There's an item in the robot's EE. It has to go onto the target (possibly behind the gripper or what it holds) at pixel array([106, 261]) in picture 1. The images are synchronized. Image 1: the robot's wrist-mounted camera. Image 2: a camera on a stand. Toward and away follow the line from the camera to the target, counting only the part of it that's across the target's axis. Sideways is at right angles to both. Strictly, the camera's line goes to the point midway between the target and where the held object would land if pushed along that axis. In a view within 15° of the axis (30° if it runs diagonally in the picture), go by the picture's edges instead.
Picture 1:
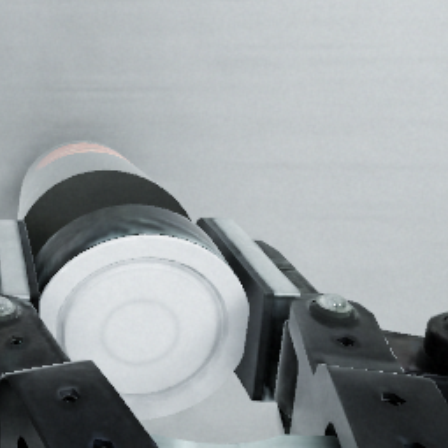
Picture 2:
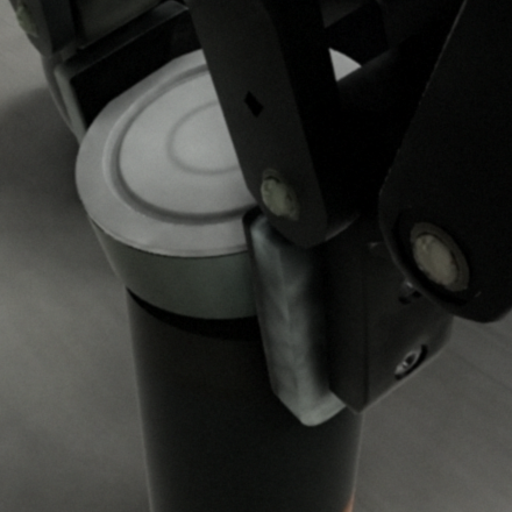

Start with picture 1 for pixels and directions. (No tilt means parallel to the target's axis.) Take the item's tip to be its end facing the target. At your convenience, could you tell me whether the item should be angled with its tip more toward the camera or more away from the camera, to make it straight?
Away

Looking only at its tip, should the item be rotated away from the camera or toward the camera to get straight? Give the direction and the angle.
Away from the camera, 18°

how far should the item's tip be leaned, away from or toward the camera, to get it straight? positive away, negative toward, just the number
+18°

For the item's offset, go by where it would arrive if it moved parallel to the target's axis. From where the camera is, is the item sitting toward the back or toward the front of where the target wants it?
back

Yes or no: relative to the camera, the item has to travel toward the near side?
Yes

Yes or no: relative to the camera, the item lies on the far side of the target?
Yes

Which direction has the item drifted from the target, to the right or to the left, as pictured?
It has drifted to the right.
